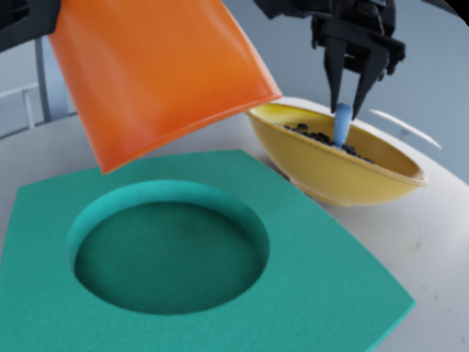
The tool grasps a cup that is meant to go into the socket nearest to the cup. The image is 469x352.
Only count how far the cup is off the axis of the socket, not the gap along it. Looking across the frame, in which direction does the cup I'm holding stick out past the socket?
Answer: To the right.

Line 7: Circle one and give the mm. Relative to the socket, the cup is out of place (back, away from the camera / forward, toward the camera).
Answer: Back, away from the camera, 22.5 mm

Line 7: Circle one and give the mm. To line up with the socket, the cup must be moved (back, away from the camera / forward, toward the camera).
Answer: Forward, toward the camera, 22.5 mm

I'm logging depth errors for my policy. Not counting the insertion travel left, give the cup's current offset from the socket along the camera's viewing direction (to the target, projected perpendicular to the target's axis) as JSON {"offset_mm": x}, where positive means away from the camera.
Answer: {"offset_mm": 22.5}

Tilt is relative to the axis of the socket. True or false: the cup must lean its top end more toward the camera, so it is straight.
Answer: True

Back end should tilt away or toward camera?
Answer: toward

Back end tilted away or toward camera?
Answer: away

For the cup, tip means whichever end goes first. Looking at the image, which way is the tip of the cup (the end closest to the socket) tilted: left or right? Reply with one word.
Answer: right

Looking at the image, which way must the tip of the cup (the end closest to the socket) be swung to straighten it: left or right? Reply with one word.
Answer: left

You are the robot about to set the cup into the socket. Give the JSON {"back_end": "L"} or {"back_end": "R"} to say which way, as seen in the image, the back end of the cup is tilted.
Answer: {"back_end": "L"}
